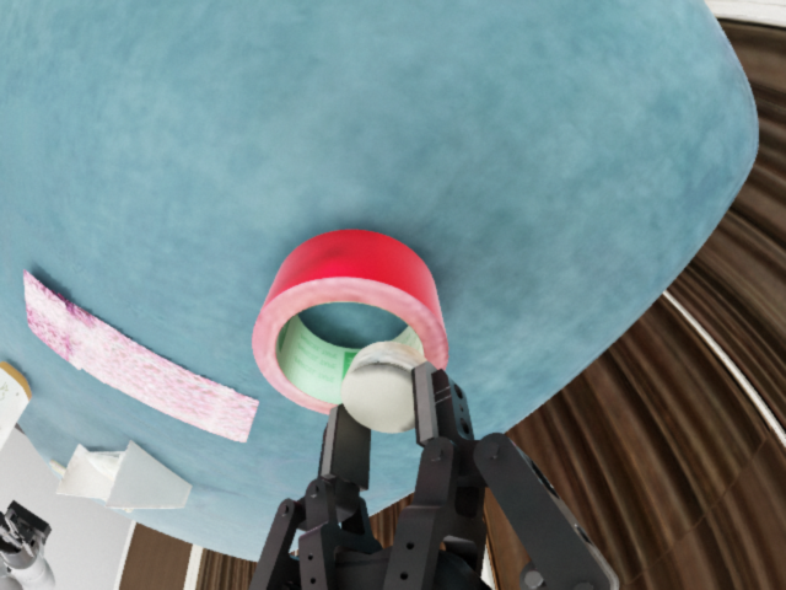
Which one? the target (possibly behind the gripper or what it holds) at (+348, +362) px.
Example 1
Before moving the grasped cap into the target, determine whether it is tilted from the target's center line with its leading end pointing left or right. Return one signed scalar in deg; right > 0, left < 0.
12

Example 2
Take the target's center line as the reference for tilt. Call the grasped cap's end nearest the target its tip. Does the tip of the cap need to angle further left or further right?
Further left
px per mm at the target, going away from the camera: 1.4

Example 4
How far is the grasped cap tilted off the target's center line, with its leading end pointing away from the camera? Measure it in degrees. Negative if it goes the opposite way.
13
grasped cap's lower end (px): (392, 377)
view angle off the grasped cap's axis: 37°
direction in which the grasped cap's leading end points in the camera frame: [0.17, -0.37, 0.91]
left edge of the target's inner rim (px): (275, 358)
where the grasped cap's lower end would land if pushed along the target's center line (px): (391, 361)
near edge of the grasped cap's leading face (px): (396, 341)
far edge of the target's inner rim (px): (350, 406)
